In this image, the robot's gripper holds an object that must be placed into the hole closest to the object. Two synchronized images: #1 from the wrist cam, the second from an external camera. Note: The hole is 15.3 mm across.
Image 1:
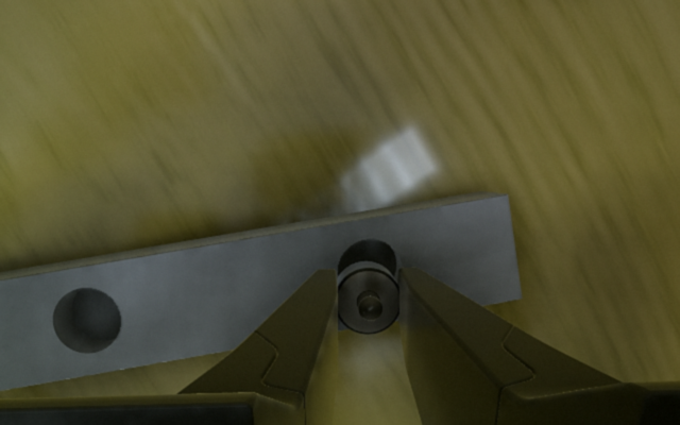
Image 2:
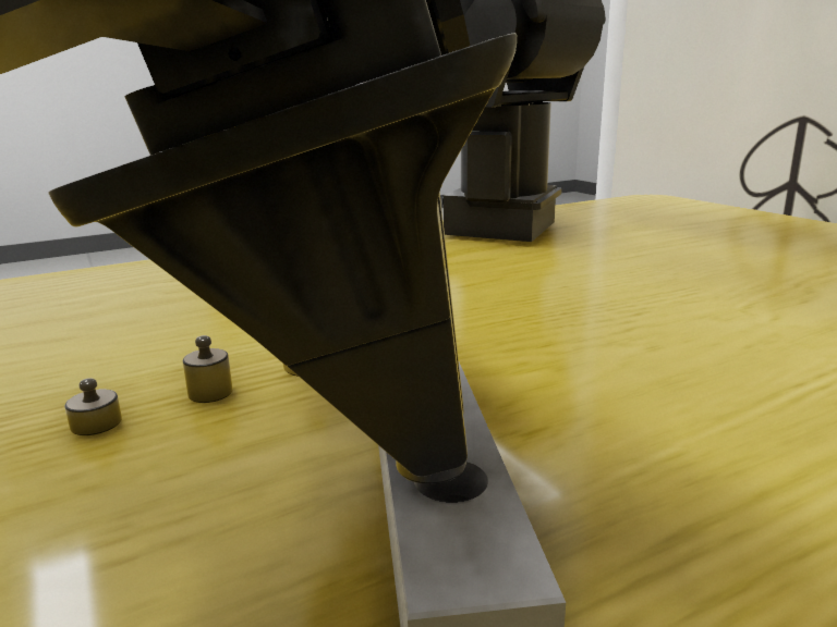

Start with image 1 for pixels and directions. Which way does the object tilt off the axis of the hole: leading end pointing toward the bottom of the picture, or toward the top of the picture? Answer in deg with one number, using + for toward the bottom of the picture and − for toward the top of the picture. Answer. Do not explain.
-1
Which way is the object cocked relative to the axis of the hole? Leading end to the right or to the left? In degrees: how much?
right, 1 degree
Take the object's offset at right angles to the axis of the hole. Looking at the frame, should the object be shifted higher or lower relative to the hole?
Higher
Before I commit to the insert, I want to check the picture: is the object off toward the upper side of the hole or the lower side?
It's off toward the lower side in the picture.
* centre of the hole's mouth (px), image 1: (370, 271)
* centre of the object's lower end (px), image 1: (365, 291)
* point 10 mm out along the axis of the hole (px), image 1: (375, 280)
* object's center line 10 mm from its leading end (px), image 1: (369, 303)
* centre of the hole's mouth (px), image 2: (451, 479)
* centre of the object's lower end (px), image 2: (431, 465)
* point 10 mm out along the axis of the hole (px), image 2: (450, 437)
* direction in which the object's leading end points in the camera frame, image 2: [0.04, 0.95, 0.32]
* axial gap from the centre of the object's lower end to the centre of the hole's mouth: 3 mm
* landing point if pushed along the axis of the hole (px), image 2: (431, 475)
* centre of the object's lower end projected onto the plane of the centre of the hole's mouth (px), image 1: (364, 289)
